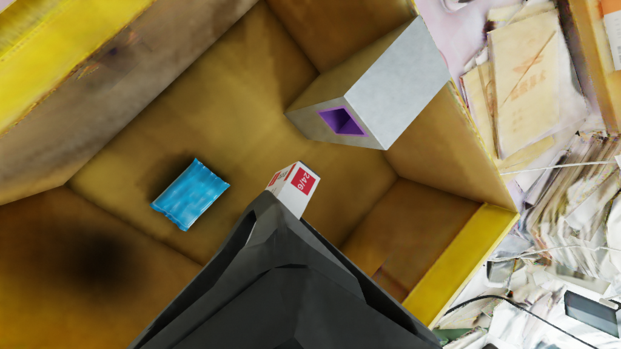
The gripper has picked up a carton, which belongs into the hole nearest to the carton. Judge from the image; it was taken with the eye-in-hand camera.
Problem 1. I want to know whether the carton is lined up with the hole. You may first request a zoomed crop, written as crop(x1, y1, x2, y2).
crop(260, 100, 410, 250)
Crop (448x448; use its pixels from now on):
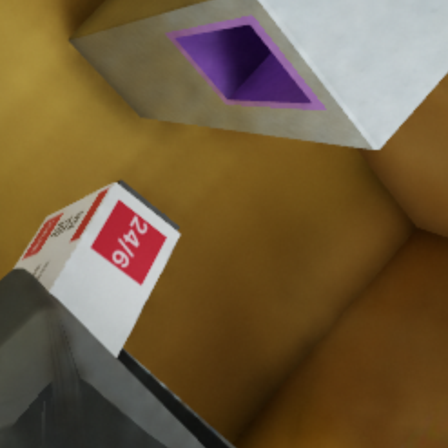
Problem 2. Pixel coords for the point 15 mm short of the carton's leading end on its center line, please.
(71, 288)
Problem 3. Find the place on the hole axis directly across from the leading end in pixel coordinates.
(104, 211)
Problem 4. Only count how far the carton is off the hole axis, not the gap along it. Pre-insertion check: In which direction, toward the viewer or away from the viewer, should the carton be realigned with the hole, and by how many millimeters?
Toward the viewer, 6.5 mm
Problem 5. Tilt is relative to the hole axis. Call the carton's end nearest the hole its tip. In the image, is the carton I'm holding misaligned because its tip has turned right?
No
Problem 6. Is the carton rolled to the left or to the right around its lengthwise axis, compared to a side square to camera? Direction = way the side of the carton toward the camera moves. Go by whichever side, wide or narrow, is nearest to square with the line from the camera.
Right
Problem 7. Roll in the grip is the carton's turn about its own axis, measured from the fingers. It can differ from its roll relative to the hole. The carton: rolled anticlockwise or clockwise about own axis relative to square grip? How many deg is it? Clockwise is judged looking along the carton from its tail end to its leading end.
Anticlockwise, 8°
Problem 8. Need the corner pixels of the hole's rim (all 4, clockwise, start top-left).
(174, 38), (249, 24), (312, 103), (227, 99)
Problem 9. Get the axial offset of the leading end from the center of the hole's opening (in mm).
34.8 mm
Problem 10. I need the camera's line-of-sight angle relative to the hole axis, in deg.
70°
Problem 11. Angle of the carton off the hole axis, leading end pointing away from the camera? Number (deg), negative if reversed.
23
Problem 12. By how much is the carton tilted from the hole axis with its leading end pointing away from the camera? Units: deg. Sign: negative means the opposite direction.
23
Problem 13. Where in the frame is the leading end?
(111, 220)
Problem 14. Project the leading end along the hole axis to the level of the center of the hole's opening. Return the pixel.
(236, 84)
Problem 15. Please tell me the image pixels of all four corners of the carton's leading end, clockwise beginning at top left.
(49, 212), (118, 176), (184, 229), (105, 254)
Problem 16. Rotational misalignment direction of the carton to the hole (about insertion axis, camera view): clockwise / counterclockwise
counterclockwise
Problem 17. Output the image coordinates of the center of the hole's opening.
(237, 67)
